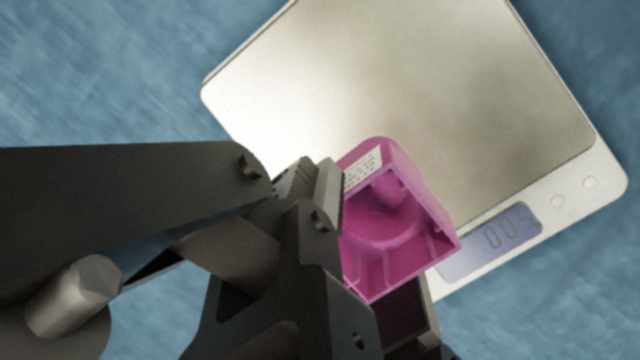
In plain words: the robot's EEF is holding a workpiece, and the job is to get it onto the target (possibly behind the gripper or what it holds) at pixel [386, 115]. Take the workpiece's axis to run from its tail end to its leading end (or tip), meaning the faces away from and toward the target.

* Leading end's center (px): [340, 205]
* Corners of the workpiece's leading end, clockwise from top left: [254, 223], [383, 125], [432, 186], [303, 273]
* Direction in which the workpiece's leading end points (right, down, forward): [0.08, -0.40, 0.91]
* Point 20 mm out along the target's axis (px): [385, 125]
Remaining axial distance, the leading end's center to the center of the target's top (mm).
Can't tell exactly when looking along the axis: about 0 to 10 mm. A side view would settle it.
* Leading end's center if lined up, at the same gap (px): [386, 118]
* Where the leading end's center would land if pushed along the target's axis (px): [341, 200]
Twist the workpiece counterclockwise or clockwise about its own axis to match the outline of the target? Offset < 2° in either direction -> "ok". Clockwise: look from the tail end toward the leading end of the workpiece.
ok
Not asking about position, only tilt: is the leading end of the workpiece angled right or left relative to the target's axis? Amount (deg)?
Left, 4°
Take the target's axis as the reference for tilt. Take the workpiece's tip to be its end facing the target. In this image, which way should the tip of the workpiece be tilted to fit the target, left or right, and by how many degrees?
Right, 4 degrees
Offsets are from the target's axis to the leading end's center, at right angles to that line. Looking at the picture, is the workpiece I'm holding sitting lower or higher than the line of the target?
lower
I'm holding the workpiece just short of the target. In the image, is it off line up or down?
down
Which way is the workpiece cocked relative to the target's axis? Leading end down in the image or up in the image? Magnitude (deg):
Up, 7°
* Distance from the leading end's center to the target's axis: 35 mm
